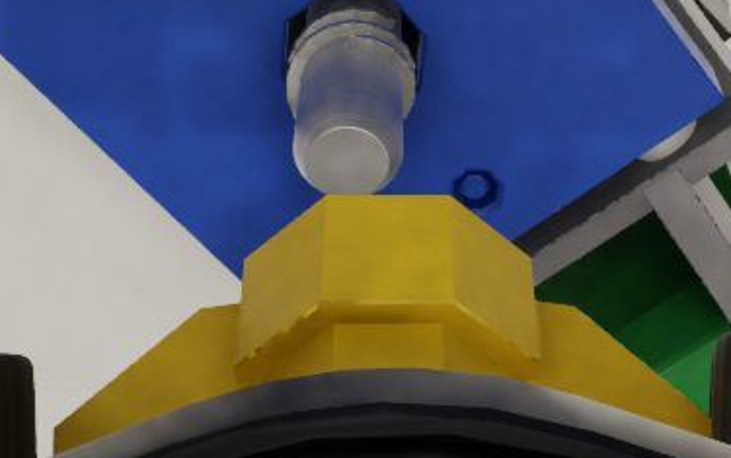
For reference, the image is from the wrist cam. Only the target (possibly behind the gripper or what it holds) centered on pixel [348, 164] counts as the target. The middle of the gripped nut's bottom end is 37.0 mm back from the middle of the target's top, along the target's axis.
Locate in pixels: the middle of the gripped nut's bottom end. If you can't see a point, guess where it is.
(389, 296)

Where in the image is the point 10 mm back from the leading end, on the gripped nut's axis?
(389, 356)

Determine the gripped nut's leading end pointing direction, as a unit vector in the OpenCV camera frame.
[-0.06, -0.71, 0.71]

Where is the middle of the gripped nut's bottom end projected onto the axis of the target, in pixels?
(341, 313)

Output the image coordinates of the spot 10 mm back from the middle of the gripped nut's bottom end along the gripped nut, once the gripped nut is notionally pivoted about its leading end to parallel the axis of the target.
(389, 345)

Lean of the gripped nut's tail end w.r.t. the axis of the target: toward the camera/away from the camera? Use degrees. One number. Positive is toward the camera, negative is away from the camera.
-9.9

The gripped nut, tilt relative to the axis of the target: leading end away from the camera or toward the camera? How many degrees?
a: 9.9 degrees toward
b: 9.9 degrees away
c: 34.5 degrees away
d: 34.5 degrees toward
a

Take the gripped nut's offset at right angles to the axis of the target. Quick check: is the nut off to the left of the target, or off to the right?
It's off to the right.

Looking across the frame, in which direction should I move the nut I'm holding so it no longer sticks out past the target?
To the left.

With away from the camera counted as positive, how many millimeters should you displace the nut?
3 mm

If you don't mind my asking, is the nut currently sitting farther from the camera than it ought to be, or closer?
closer
